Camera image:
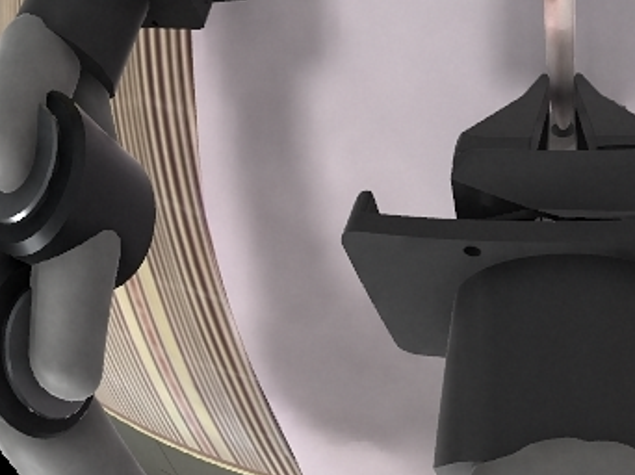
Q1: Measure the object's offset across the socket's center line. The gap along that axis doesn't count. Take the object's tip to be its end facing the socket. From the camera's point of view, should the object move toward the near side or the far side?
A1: Toward the far side.
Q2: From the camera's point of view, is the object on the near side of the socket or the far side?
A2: The near side.
